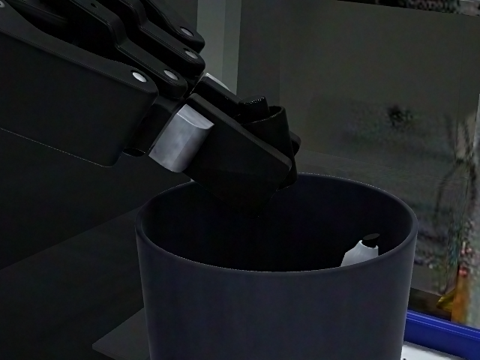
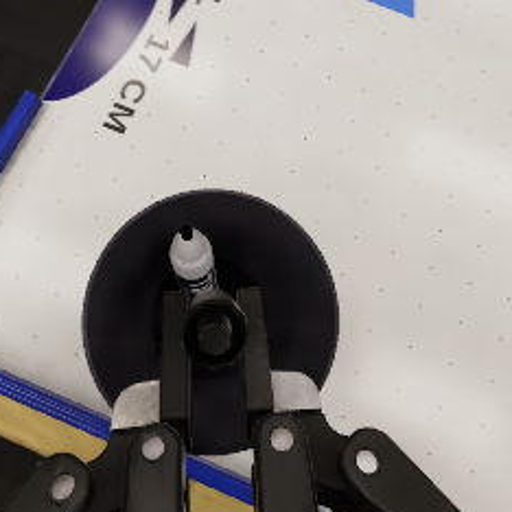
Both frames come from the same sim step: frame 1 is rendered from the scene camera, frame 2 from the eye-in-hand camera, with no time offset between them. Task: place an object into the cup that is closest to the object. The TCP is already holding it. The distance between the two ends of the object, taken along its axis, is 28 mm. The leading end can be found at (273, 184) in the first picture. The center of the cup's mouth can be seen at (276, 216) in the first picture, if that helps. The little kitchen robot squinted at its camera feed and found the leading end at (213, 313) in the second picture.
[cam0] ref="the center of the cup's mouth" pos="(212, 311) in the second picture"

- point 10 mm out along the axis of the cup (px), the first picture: (276, 186)
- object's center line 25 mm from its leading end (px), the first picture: (253, 108)
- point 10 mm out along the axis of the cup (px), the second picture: (213, 310)
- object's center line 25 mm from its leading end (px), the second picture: (214, 336)
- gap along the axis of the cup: 10.7 mm
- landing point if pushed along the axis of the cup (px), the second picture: (212, 314)
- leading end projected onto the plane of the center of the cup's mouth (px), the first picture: (273, 216)

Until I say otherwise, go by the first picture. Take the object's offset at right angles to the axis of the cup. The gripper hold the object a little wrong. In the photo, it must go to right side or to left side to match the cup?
Right side

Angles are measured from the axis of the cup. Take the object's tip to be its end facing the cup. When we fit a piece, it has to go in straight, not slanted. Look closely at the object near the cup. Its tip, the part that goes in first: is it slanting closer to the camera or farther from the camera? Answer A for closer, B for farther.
A

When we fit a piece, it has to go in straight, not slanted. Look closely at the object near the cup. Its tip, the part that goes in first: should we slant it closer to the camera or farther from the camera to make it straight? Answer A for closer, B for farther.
B

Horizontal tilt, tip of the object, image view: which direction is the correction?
Left

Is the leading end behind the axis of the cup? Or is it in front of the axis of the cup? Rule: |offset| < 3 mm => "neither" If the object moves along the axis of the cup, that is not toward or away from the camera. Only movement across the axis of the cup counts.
neither
